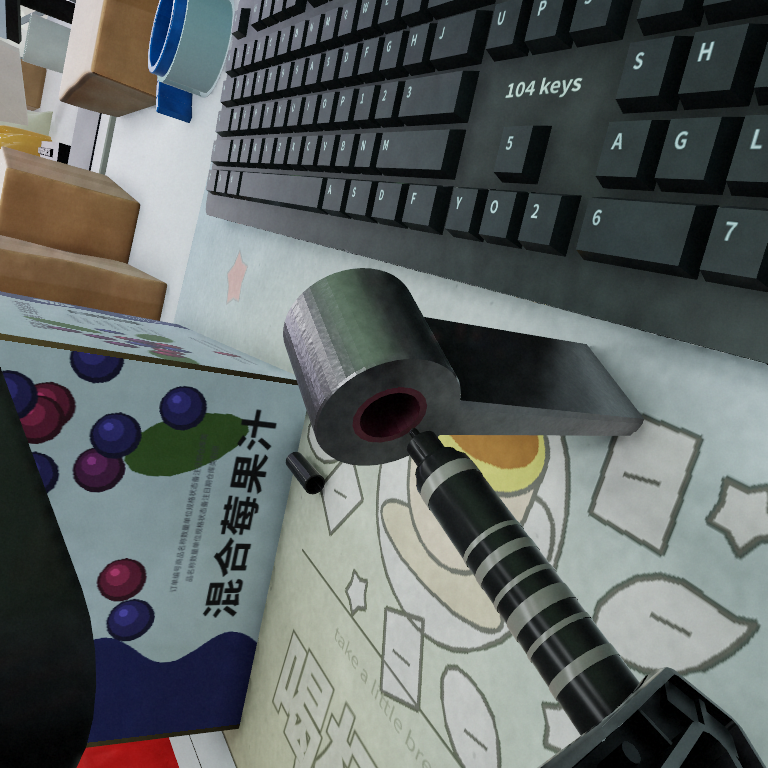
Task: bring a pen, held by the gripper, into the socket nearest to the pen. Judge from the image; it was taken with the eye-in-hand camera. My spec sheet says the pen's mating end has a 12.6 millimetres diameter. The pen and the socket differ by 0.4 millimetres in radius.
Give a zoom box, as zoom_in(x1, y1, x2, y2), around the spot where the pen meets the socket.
zoom_in(270, 330, 560, 620)
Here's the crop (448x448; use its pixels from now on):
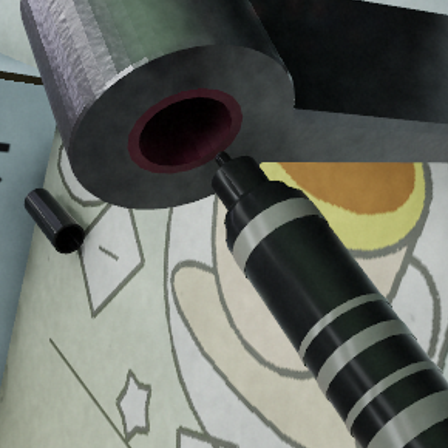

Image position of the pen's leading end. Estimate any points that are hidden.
(219, 153)

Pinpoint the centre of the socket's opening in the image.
(185, 132)

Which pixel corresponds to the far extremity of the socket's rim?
(198, 159)

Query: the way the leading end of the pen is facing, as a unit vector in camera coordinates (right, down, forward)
[-0.46, -0.64, 0.62]

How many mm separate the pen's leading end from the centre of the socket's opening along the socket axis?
2.7 mm

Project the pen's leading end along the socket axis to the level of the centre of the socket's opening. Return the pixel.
(212, 139)

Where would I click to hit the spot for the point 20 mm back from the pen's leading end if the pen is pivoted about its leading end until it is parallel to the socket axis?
(272, 269)

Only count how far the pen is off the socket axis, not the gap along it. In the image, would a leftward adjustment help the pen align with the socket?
Yes

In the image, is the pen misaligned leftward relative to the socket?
No

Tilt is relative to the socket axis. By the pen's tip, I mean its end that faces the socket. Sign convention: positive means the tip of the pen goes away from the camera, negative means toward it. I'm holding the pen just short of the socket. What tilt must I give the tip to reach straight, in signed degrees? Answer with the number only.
3

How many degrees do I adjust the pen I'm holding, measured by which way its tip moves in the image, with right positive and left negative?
9°

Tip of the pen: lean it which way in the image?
Right

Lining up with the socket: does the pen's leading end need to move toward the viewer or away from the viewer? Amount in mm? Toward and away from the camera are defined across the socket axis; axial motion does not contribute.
3.8 mm toward
